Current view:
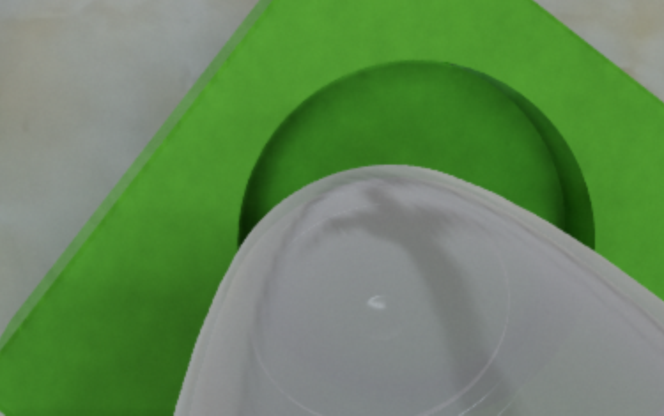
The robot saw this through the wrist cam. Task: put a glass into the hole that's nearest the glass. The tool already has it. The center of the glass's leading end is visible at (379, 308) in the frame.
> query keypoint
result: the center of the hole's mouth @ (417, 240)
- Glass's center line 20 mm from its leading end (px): (410, 395)
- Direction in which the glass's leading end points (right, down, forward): [-0.05, -0.26, 0.96]
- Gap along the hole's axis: 8.8 mm
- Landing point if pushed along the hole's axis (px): (368, 292)
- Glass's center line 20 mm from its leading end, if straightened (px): (408, 354)
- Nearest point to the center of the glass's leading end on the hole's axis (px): (431, 253)
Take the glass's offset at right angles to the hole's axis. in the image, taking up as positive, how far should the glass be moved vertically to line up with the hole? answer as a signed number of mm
+8.2 mm
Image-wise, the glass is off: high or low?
Low
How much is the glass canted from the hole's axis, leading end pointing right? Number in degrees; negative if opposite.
-1
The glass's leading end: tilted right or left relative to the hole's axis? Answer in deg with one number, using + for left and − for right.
1
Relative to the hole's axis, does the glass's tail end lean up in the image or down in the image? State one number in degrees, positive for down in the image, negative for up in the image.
16
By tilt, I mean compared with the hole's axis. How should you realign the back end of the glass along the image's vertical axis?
Tilt it up
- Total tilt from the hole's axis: 17°
